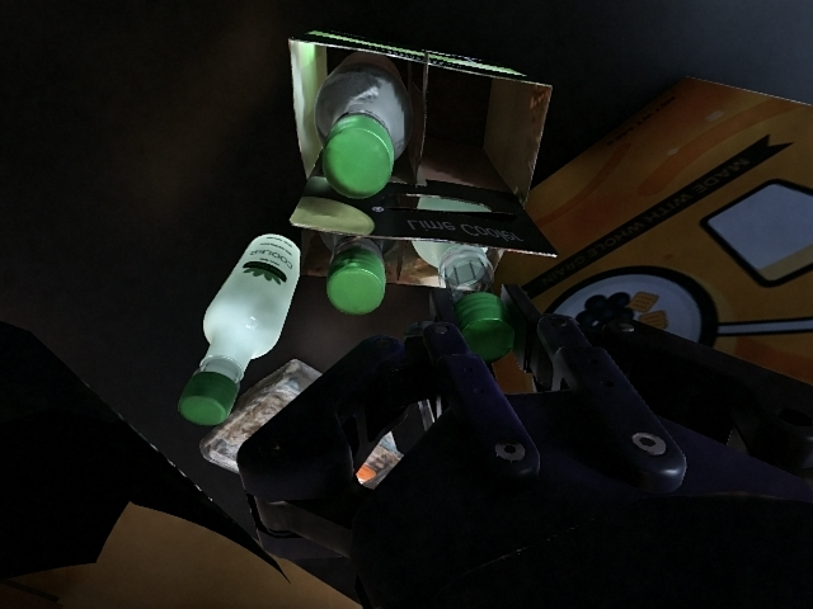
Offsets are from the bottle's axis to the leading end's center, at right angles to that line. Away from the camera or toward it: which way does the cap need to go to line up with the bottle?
toward
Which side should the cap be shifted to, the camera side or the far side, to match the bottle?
The camera side, 4 mm.
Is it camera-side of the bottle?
No.
